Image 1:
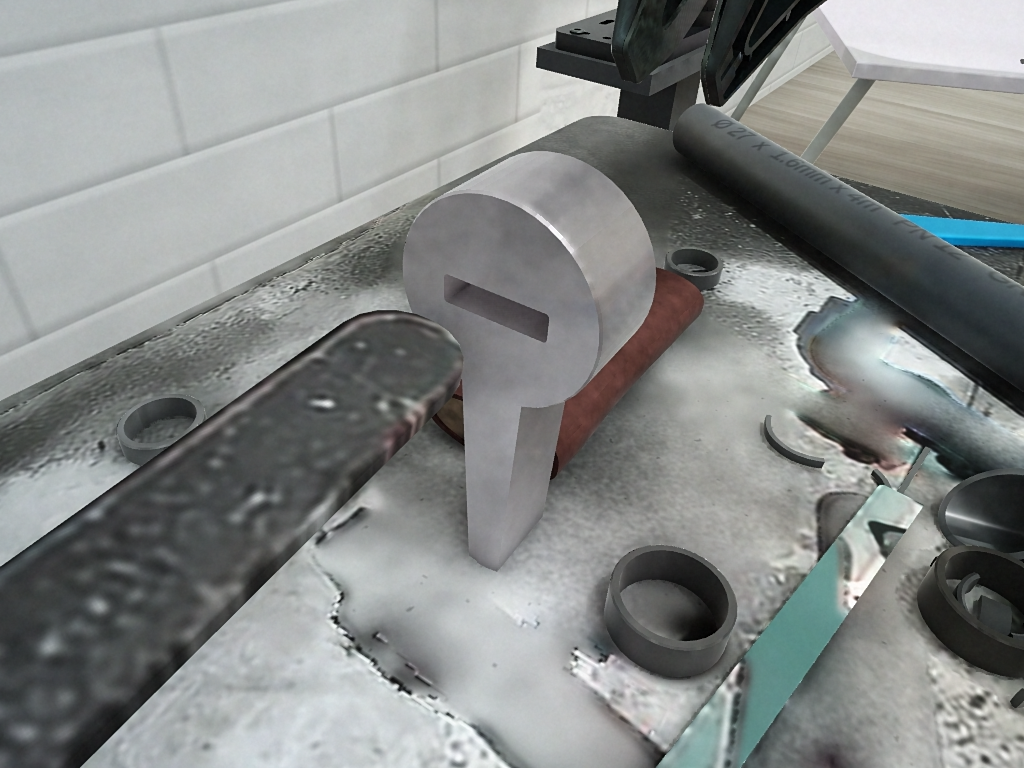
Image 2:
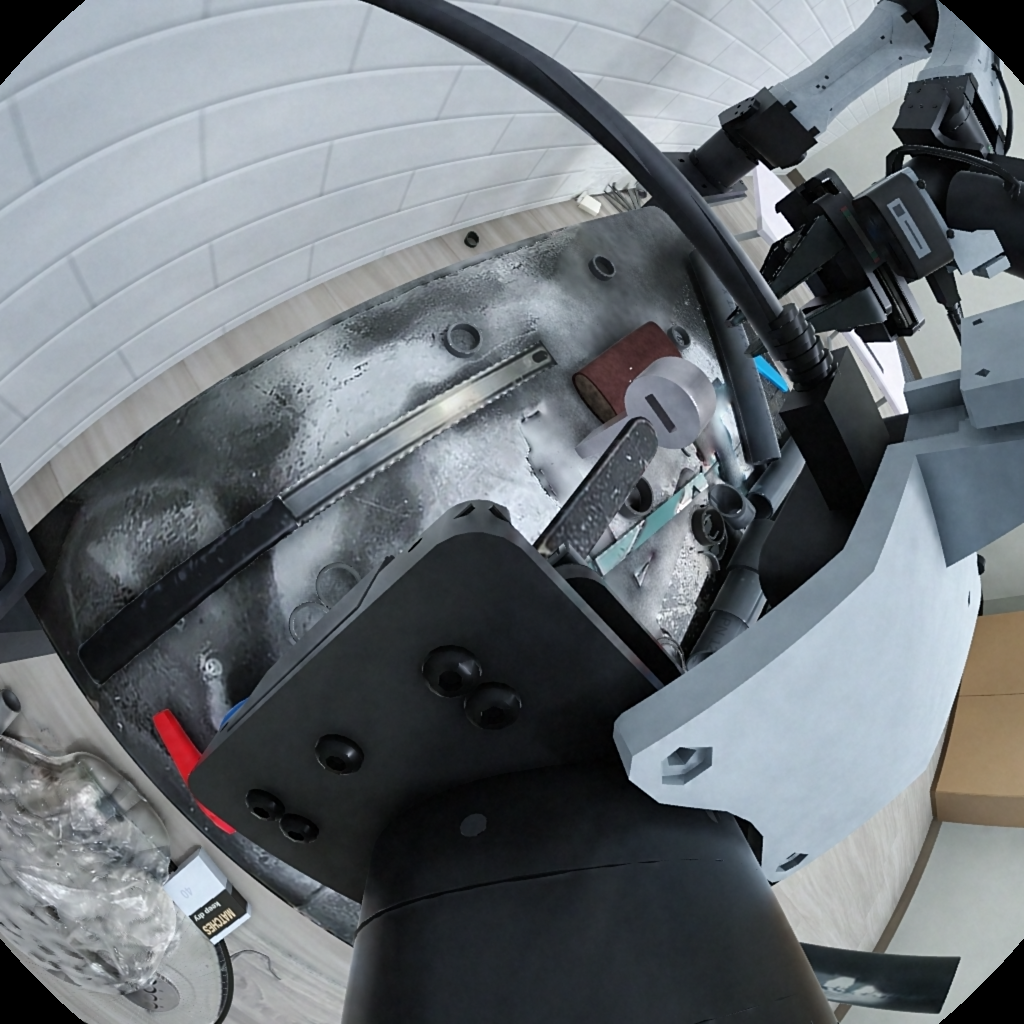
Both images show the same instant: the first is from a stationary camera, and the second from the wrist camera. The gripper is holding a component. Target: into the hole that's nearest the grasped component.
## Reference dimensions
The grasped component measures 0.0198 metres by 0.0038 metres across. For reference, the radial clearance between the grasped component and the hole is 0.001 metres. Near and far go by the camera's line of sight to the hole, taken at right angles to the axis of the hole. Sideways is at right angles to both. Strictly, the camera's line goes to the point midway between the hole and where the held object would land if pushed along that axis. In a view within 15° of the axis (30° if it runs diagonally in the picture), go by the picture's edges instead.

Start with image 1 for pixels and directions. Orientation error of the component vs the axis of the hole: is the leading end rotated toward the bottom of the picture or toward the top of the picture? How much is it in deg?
2° up

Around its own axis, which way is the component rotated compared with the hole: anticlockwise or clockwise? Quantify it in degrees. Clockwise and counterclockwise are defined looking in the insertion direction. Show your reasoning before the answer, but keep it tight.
Across its leading end, its midline runs from (406, 314) to (460, 343)
Matched to the hole, that would run from (406, 319) to (460, 339)
So it's rolled about 10° clockwise
Answer: 10° clockwise

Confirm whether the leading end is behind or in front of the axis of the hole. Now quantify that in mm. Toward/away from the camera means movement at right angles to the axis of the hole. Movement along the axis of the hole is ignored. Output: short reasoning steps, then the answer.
Image 1: leading end at (433, 329), hole at (494, 307)
Image 2: leading end at (650, 426), hole at (661, 413)
Let g be the gap along the axis, d the offset away from image 1's camera, and s the offset downward in image 1
s ≈ -3.3 mm
In image 1 it looks 9.6 mm out along the axis: 0.71 g + 0.71 d + 0.01 s = 9.6
In image 2 it looks 0.2 mm across the axis (right is positive): -0.83 d + 0.55 s = 0.2
Solving: g = 16.0 mm, d = -2.4 mm
Answer: 2.4 mm in front

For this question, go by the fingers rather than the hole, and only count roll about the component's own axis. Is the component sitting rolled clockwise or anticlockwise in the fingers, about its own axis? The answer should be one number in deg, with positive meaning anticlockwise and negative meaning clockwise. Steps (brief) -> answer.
Across its leading end, its midline runs from (406, 314) to (460, 343)
Square in the fingers, that would run from (406, 318) to (460, 340)
So it's rolled about 8° clockwise
Answer: -8

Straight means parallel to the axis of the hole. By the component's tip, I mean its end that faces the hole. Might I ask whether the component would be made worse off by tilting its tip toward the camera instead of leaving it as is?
No

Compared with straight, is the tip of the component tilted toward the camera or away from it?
The tip is tilted 4° away from the camera.

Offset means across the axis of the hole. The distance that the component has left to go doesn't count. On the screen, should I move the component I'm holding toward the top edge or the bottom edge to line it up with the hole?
bottom

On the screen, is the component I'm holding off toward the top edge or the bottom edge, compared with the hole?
top
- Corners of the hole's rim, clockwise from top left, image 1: (443, 273), (549, 315), (546, 343), (443, 300)
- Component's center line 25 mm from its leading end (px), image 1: (329, 415)
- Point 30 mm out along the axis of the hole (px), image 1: (380, 397)
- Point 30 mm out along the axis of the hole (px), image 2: (631, 446)
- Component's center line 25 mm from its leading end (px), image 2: (626, 459)
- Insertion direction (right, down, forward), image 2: [0.64, -0.62, 0.44]
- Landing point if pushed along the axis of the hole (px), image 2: (665, 409)
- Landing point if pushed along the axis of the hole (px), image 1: (490, 286)
